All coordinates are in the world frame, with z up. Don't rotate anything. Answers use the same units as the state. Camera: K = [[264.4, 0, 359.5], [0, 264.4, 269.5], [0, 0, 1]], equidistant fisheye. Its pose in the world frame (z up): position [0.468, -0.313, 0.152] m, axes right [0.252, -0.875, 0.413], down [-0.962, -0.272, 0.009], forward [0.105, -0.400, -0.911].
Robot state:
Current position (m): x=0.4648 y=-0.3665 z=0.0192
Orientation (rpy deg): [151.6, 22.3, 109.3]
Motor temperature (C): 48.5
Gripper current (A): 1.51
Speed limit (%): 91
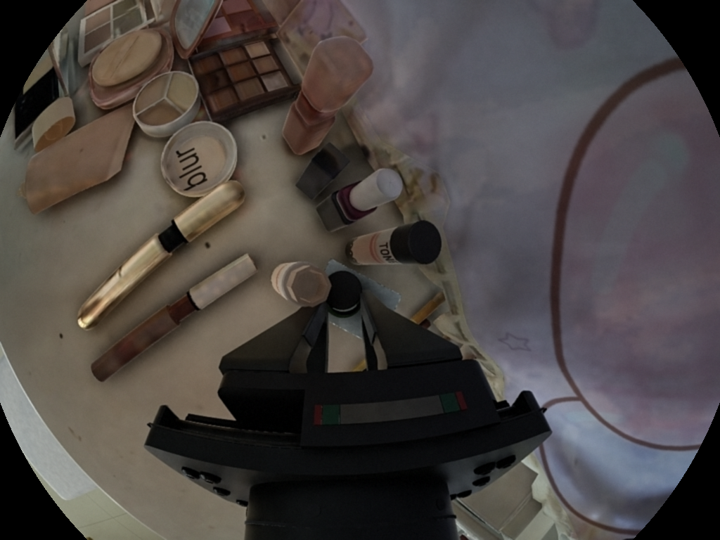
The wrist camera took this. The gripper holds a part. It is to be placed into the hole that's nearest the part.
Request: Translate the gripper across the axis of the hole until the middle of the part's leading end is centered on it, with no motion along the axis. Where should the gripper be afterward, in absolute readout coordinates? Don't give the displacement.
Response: x=0.4626 y=-0.3666 z=0.0192
